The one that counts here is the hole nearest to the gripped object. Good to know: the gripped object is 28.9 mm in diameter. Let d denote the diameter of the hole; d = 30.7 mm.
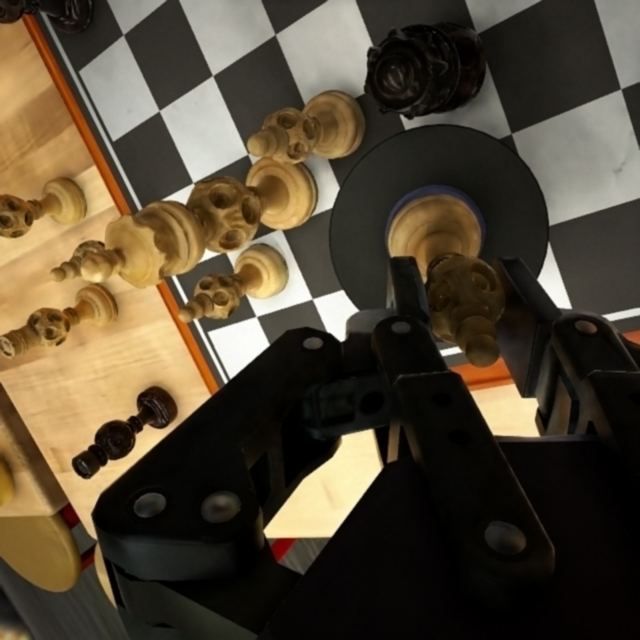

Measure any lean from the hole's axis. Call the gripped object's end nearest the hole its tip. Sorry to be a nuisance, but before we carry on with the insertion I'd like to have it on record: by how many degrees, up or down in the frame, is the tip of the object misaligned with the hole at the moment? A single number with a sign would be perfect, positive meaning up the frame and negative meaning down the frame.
+25.1°

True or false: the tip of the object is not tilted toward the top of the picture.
False

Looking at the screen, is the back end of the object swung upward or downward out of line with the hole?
downward

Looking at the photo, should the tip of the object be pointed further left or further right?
It should be pointed further right.
